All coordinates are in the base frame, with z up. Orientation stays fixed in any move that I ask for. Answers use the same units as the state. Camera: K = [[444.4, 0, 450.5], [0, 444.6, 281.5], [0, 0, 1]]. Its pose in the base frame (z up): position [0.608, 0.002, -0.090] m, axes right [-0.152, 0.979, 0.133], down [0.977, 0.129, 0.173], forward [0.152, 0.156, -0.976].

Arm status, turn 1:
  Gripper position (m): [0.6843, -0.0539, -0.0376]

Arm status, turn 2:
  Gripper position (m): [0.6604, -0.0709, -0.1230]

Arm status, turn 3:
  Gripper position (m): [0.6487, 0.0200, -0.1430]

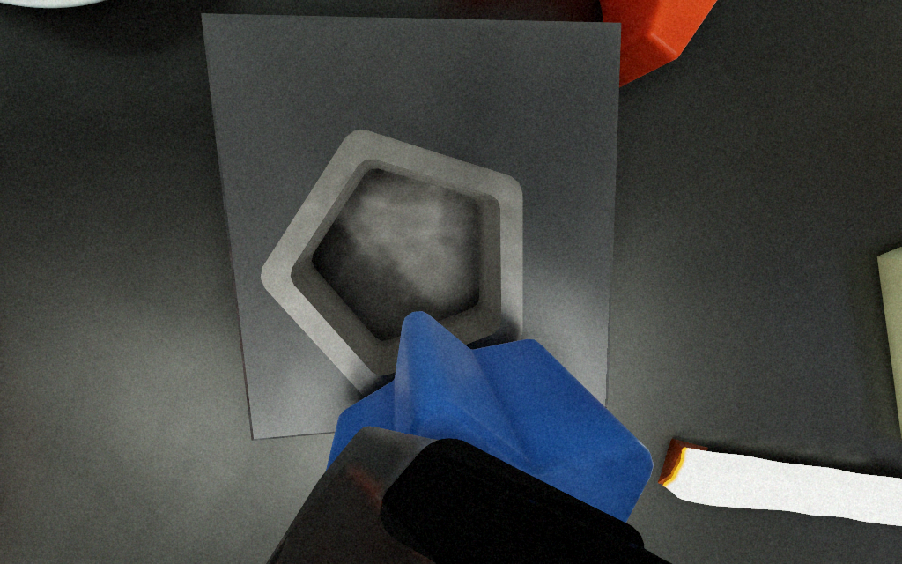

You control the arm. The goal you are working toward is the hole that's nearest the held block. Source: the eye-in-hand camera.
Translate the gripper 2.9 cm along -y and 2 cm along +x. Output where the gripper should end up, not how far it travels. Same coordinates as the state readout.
[0.6687, -0.0090, -0.1430]
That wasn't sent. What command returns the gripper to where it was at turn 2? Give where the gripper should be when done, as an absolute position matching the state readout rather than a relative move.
[0.6604, -0.0709, -0.1230]
